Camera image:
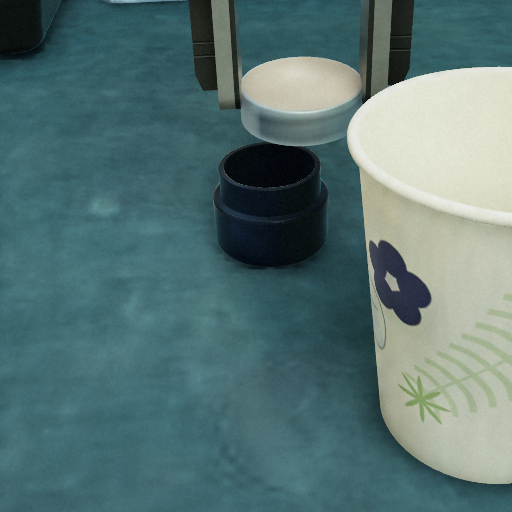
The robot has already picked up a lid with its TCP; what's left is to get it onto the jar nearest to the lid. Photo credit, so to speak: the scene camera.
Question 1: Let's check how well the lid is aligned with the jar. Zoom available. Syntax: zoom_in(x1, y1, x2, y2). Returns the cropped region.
zoom_in(150, 0, 430, 280)
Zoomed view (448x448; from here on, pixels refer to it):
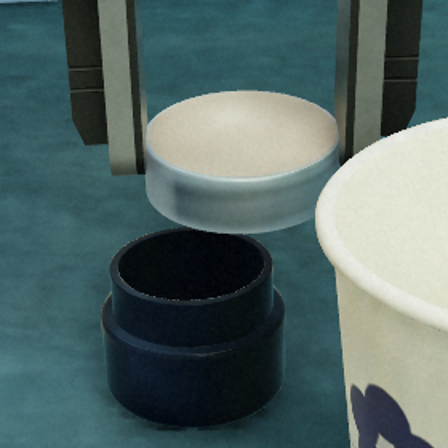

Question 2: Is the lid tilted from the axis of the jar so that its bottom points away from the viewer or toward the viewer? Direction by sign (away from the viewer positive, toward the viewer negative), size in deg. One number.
4

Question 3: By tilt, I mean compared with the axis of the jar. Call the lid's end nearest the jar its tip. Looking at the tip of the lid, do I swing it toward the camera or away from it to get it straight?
Toward

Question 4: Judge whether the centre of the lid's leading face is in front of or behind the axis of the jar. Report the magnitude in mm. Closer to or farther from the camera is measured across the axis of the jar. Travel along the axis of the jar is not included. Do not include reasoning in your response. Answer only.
in front, 3.0 mm

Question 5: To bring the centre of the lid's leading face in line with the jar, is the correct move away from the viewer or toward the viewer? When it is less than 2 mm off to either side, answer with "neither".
away

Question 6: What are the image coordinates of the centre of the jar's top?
(190, 263)

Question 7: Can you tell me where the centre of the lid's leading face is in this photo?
(242, 184)

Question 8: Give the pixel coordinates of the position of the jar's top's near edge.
(190, 304)

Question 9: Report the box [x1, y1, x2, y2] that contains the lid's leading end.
[146, 141, 338, 234]

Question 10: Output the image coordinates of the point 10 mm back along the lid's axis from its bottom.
(241, 140)

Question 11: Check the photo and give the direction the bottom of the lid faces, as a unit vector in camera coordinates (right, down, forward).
[0.05, 0.78, 0.63]

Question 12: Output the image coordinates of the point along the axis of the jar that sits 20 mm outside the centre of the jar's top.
(187, 178)

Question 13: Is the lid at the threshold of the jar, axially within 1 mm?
no

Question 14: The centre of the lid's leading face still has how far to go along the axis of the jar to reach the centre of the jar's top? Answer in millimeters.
19.6 mm

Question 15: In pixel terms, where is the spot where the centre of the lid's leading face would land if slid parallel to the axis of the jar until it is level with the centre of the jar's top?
(243, 268)

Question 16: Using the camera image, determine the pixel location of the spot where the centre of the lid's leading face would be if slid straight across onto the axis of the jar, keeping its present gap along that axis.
(187, 180)
